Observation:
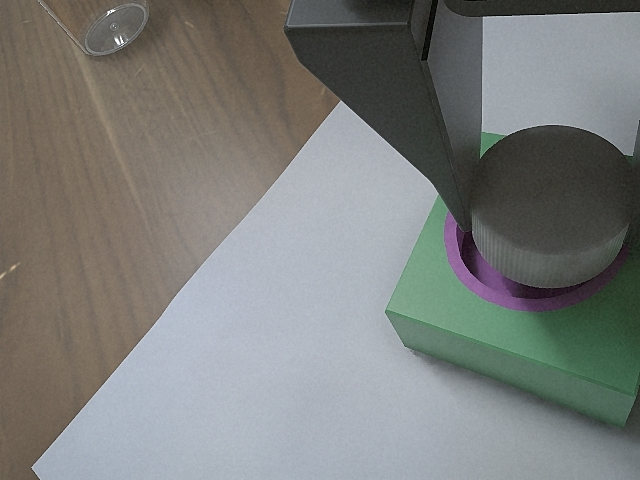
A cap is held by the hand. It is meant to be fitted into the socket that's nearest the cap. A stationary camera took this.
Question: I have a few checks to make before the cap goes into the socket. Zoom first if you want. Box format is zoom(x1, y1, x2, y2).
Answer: zoom(300, 120, 640, 460)
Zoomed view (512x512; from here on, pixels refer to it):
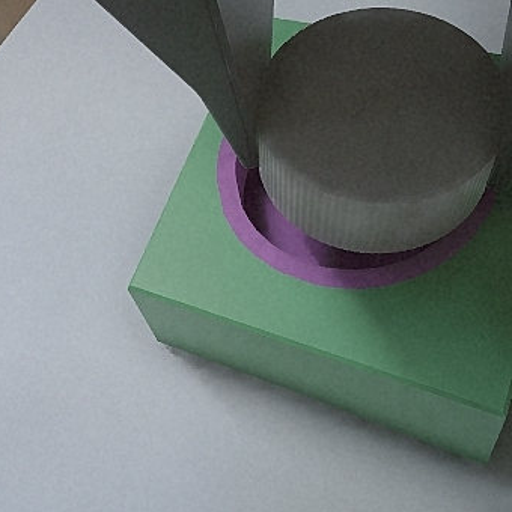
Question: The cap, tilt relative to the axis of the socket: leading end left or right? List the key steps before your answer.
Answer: Leading end at (373, 160)
10 mm back along its center line: (378, 129)
If it were straight, that would be at (373, 129)
The difference has a component of 5.3 px right
At about 6.62 px/mm, that's 5.3 / 6.62 = 0.8 mm
Its top leans asin(0.8 / 10) = 5° that way, so its leading end points left
Final answer: Left
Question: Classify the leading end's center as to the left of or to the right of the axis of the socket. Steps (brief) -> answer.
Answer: Leading end at (373, 160), socket at (351, 163)
Gap along the axis ≈ 1.7 mm
Pushed straight in, it lands at (373, 165)
Its miss has a component of 22.0 px right
Scale that way ≈ 6.14 px/mm
Offset = 22.0 / 6.14 = 3.6 mm
Final answer: Right
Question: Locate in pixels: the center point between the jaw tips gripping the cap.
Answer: (363, 144)
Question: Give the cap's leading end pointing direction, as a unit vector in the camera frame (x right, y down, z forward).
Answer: [0.25, 0.49, 0.84]
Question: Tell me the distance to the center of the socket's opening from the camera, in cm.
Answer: 16.5 cm
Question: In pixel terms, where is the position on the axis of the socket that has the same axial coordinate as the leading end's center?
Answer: (351, 158)
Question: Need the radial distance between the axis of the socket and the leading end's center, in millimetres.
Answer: 3.6 mm
